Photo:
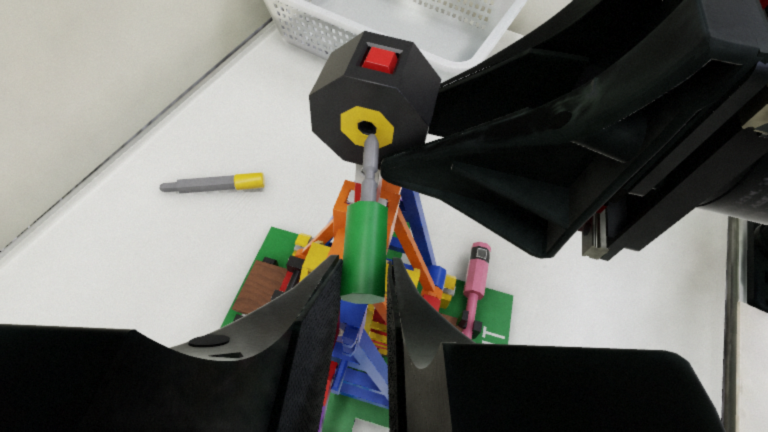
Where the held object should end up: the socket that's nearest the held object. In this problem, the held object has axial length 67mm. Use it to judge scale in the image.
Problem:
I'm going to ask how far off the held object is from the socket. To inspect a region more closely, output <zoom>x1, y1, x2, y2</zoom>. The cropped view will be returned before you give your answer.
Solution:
<zoom>310, 80, 430, 200</zoom>
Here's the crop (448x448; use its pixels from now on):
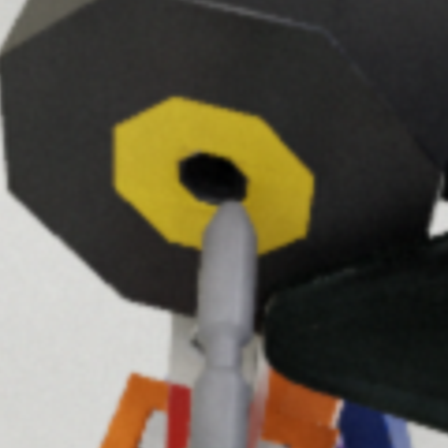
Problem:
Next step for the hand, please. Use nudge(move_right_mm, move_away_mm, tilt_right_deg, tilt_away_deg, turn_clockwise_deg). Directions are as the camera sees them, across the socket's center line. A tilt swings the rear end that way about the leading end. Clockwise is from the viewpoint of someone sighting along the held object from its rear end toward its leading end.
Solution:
nudge(-2.9, -0.9, -14, -6, 0)
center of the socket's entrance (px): (212, 182)
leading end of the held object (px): (232, 206)
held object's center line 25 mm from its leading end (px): (220, 410)
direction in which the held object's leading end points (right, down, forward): [0.04, -0.91, 0.41]
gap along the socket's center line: 0.001 m
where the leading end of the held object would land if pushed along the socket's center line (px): (235, 197)
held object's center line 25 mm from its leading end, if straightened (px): (167, 383)
